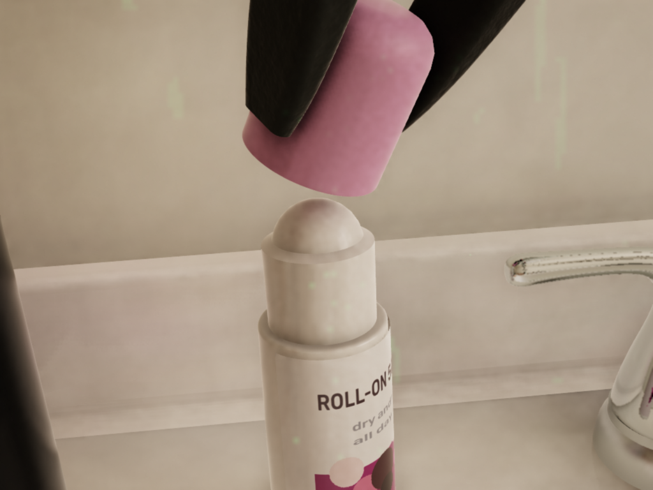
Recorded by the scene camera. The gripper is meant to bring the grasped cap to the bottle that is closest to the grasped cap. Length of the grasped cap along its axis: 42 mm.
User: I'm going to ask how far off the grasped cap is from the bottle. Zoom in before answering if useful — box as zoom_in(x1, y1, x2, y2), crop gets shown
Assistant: zoom_in(170, 0, 420, 250)
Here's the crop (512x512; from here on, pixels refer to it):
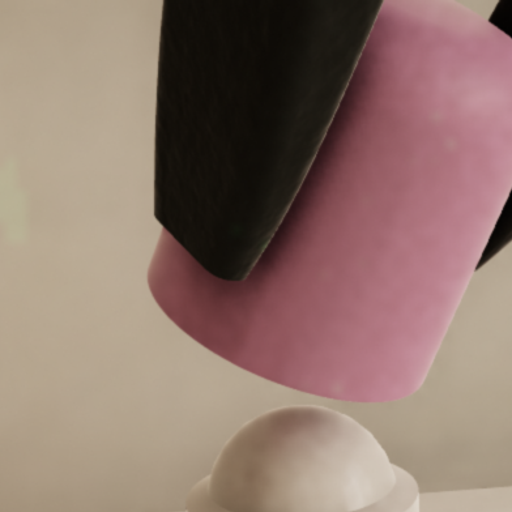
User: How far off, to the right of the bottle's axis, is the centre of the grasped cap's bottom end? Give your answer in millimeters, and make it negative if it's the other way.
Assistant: -0.4
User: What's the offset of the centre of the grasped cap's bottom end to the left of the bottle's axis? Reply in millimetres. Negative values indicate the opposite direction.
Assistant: 0.4
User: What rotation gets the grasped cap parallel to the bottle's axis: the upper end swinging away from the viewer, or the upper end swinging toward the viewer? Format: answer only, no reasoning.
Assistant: Away
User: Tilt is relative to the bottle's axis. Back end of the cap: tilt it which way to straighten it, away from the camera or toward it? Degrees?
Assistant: Away from the camera, 10°
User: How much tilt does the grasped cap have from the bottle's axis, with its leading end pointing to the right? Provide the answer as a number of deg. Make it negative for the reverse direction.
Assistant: -24
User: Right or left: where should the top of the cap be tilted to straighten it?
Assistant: left
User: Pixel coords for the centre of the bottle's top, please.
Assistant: [296, 410]
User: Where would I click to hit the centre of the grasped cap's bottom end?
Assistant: [288, 322]
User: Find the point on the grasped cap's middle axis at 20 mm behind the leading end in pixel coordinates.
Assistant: [347, 175]
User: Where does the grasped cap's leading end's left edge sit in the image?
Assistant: [146, 274]
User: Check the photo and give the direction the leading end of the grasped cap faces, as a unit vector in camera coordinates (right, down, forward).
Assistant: [-0.36, 0.80, 0.48]
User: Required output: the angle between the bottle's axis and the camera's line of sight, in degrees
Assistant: 71
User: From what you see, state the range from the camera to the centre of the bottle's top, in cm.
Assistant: 18.3 cm
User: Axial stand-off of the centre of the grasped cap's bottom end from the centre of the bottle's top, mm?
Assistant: 11.7 mm
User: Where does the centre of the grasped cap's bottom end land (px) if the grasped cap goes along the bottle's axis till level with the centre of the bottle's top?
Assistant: [293, 411]
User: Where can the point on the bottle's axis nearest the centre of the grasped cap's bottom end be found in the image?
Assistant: [291, 321]
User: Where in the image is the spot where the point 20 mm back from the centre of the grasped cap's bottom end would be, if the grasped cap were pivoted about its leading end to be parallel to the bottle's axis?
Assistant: [277, 158]
